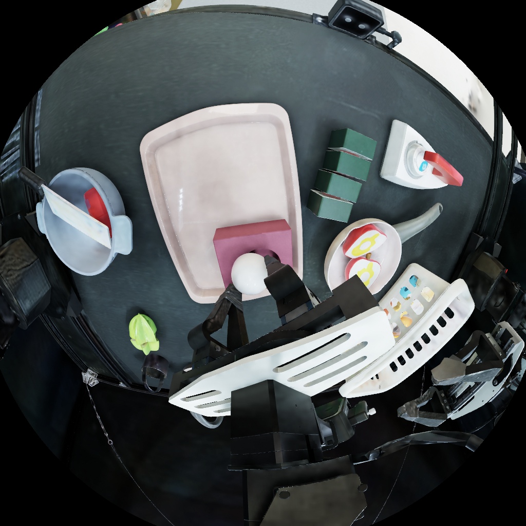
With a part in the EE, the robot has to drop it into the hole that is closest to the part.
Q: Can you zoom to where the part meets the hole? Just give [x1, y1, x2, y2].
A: [200, 230, 310, 340]
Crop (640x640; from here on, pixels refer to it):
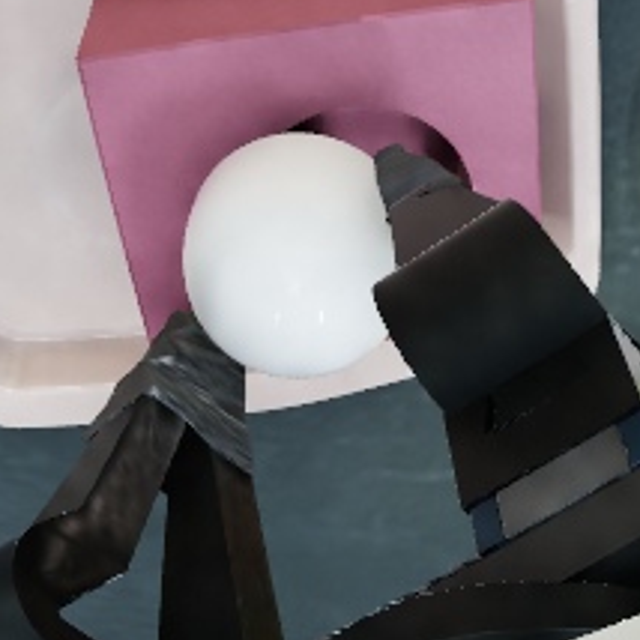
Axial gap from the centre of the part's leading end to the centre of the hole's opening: 6.6 mm
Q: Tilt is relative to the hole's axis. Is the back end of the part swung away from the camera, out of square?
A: No
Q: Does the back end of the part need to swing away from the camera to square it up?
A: Yes
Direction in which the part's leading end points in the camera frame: [0.02, -0.40, 0.92]
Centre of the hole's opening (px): (359, 209)
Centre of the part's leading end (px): (302, 235)
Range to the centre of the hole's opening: 20.0 cm
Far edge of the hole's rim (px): (370, 302)
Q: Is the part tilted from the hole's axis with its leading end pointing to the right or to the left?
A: Right
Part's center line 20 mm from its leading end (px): (294, 291)
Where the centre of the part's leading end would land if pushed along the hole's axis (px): (300, 215)
